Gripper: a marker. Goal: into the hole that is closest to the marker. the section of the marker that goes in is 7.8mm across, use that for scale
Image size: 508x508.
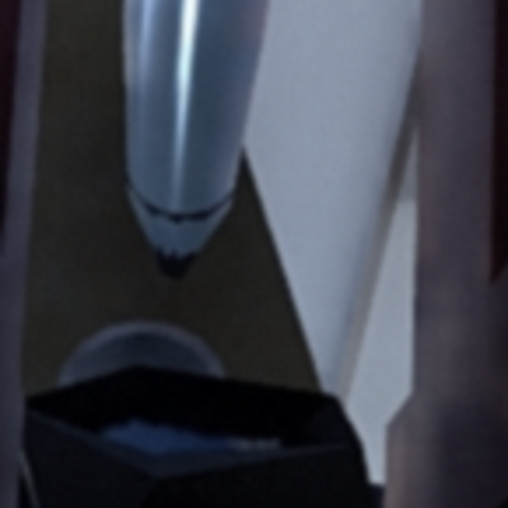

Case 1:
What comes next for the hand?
Swing the marker's rear end 3 degrees to the left, pivoting on its leading end. Move the marker 2.2 mm to the left and 7.9 mm nearer to the camera. Then push it straight in.
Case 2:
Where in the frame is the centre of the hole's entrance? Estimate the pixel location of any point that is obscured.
(142, 391)
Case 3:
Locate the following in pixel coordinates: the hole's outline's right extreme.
(214, 390)
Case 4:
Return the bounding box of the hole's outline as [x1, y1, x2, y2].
[70, 332, 214, 453]
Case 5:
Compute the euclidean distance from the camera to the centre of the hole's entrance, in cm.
17.5 cm
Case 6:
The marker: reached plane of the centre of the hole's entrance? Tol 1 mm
no
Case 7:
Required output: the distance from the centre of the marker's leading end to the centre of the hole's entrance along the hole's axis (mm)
3.0 mm
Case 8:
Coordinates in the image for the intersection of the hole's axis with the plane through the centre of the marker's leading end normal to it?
(141, 365)
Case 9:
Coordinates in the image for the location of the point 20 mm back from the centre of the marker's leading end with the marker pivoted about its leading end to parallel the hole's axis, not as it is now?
(173, 68)
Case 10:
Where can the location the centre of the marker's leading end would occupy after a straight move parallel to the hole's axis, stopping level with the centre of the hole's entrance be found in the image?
(174, 292)
